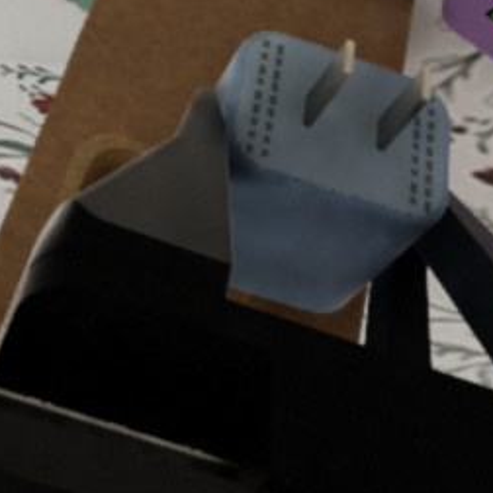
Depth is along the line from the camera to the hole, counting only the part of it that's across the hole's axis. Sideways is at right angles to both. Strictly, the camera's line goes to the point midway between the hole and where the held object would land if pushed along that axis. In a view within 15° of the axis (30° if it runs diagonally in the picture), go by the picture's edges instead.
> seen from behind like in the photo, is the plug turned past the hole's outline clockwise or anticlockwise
anticlockwise

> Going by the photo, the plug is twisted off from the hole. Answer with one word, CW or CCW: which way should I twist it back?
CW

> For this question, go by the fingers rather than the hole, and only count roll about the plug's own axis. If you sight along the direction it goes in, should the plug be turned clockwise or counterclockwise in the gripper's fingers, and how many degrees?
Clockwise, 2.4 degrees

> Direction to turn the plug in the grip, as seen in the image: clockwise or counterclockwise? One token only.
clockwise

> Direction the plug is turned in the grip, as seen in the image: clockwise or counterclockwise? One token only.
counterclockwise

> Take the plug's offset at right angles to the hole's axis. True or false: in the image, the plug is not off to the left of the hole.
True

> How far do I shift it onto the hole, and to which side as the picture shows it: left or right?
14.1 mm to the left

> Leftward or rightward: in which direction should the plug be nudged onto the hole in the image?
Leftward
